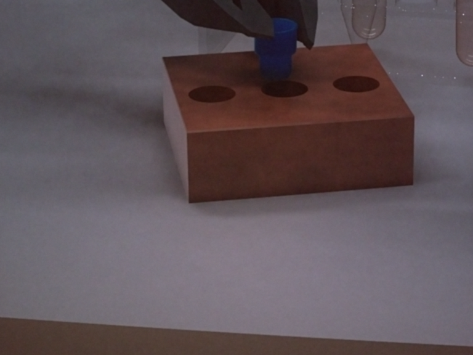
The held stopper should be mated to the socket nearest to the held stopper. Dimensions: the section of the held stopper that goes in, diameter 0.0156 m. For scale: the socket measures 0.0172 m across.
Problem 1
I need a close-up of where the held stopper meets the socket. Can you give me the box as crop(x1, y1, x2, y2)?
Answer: crop(230, 20, 340, 130)
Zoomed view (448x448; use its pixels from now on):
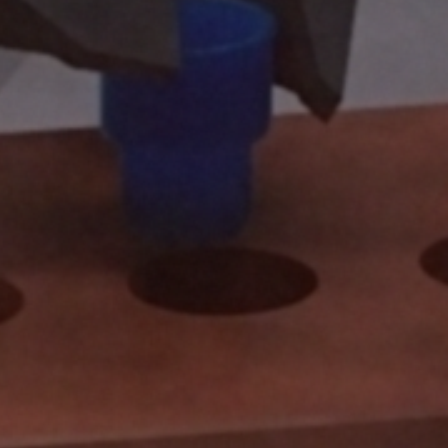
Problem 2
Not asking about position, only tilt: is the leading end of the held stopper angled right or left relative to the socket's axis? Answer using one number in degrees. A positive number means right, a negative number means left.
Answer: 0
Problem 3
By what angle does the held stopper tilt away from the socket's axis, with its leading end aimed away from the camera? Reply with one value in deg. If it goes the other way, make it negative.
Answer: 1
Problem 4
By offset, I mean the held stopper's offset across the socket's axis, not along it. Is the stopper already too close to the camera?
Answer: No
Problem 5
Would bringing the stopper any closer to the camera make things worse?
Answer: No
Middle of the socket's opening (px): (222, 281)
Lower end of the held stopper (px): (186, 227)
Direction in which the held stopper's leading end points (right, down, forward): [0.02, 0.91, 0.41]
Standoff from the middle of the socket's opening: 2.3 mm
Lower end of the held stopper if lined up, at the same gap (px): (222, 257)
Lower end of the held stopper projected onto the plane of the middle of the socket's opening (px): (187, 251)
